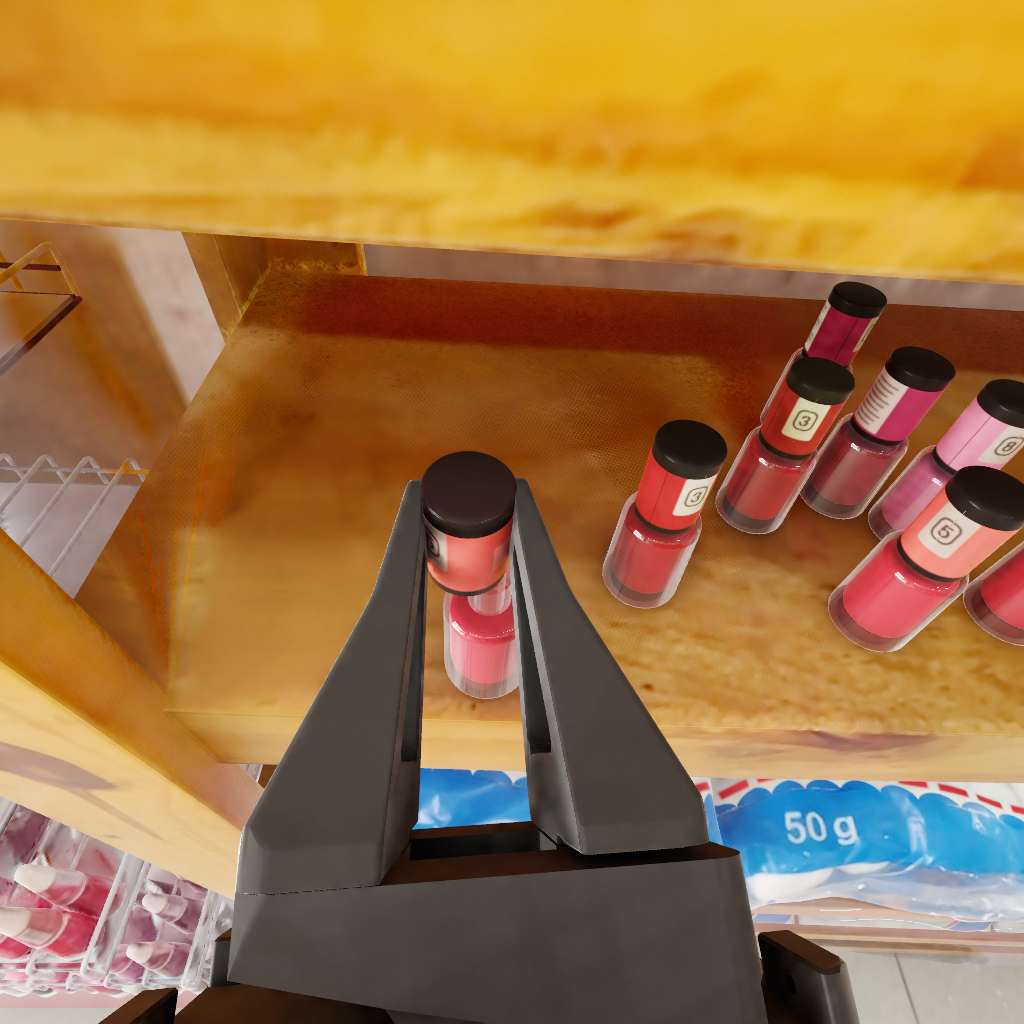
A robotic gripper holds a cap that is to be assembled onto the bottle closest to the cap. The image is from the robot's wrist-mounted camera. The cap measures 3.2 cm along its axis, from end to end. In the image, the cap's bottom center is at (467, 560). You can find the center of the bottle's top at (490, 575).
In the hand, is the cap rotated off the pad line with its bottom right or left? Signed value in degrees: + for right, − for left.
-1
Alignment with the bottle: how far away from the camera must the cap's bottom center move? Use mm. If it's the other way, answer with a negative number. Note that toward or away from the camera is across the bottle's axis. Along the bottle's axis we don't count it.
2.1
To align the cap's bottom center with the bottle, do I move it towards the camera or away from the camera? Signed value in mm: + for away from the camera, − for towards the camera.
2.1
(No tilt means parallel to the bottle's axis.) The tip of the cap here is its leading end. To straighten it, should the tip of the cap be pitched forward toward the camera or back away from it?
The tip should be pitched forward toward the camera.
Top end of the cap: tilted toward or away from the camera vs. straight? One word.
toward
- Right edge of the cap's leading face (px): (507, 561)
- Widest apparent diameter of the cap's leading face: 81 px
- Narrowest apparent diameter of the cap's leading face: 68 px
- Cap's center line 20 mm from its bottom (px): (468, 516)
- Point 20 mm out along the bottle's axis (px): (492, 530)
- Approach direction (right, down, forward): [-0.05, 0.65, 0.75]
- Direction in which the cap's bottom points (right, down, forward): [-0.08, 0.61, 0.79]
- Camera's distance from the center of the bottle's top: 16.3 cm
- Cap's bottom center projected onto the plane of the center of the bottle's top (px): (467, 581)
